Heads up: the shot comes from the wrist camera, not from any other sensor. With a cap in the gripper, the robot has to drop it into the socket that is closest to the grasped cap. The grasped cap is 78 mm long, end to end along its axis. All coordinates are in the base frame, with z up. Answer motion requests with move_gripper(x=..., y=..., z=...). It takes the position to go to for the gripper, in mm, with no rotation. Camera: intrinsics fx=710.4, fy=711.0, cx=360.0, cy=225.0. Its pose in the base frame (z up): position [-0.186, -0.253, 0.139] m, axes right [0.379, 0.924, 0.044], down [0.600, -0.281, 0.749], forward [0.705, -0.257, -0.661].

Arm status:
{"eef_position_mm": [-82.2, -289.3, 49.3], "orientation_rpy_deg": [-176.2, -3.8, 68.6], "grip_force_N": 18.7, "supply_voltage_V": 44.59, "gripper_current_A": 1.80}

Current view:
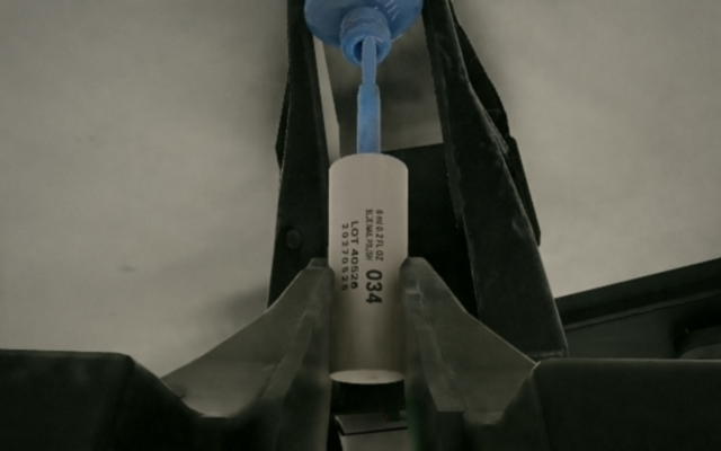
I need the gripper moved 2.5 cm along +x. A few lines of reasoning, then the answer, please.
Now at [-82.2, -289.3, 49.3]
Move by [25.0, 0.0, 0.0]
x: -82.2 + 25.0 = -57.2
y: -289.3 + 0.0 = -289.3
z: 49.3 + 0.0 = 49.3
So: move_gripper(x=-57.2, y=-289.3, z=49.3)
